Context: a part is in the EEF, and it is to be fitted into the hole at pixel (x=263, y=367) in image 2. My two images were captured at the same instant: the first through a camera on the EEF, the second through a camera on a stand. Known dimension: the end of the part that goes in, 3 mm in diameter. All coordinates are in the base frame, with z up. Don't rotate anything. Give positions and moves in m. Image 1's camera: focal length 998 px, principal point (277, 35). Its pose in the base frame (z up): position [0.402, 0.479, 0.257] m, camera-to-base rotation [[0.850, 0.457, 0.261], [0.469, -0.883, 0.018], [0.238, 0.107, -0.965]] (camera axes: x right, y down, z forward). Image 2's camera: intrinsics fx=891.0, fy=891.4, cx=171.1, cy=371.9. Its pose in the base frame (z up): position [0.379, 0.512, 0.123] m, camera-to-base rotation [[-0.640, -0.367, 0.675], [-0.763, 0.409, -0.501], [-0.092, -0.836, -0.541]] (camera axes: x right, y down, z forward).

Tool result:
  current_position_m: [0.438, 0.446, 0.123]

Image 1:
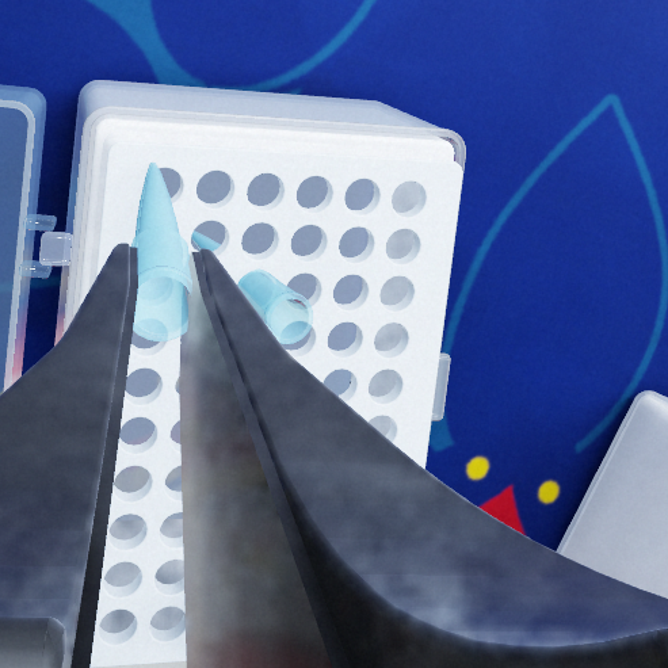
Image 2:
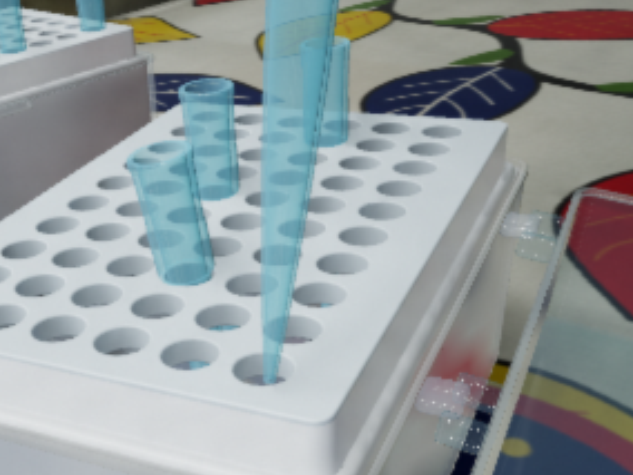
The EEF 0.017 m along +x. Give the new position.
[0.455, 0.446, 0.123]
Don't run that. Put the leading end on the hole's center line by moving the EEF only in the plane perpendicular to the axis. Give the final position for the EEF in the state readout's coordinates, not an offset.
[0.442, 0.443, 0.123]
